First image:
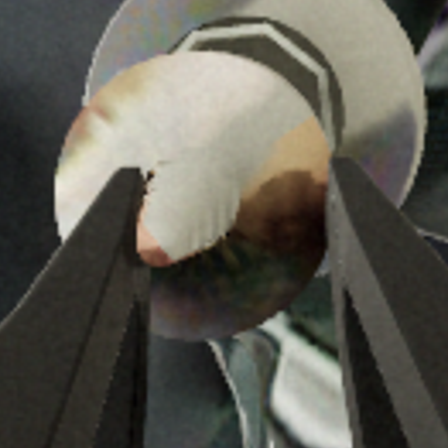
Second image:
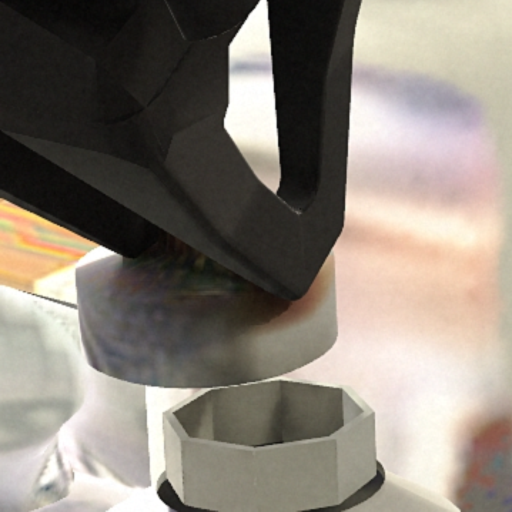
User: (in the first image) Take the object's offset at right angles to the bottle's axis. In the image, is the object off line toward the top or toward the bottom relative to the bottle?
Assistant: Toward the bottom
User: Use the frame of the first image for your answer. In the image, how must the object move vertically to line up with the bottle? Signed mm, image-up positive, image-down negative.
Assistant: +8.0 mm
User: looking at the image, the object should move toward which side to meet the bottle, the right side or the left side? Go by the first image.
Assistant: the right side
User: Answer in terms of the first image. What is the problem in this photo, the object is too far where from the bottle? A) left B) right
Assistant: A
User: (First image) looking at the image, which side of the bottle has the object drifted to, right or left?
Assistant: left
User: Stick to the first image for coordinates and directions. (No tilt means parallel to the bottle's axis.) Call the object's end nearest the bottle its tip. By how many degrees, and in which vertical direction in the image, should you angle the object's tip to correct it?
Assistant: 2° down
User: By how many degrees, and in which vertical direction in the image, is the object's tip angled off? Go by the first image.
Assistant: 2° up
